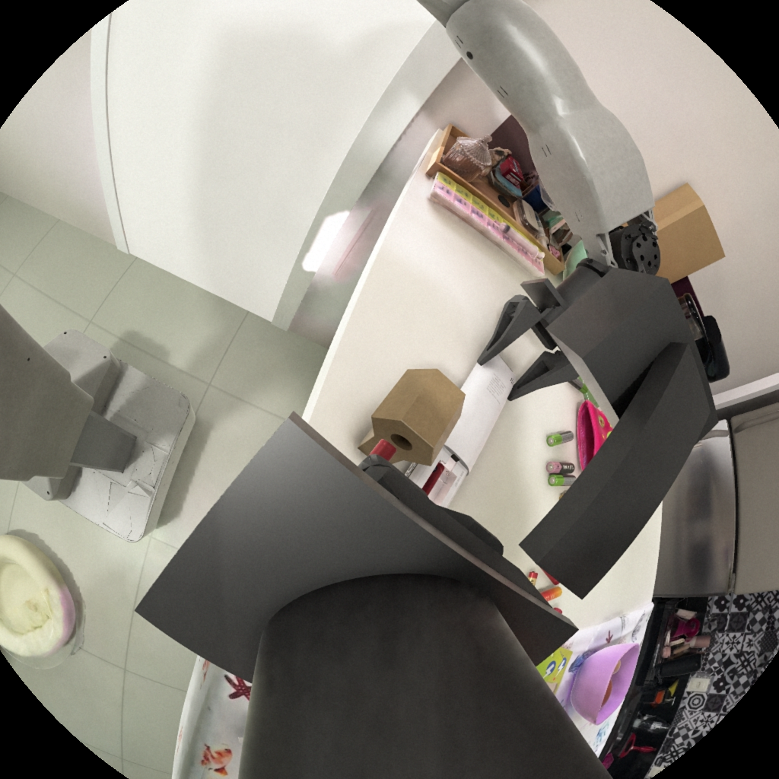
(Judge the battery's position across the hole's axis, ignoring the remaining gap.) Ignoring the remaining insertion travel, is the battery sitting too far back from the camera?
No.
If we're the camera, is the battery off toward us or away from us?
toward us
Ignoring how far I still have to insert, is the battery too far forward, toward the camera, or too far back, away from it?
It's too far forward.
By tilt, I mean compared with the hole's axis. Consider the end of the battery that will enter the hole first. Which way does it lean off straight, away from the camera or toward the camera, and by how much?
Toward the camera, 13°
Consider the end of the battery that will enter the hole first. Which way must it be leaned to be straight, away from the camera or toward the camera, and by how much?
Away from the camera, 13°
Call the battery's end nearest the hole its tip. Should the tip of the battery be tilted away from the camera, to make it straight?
Yes
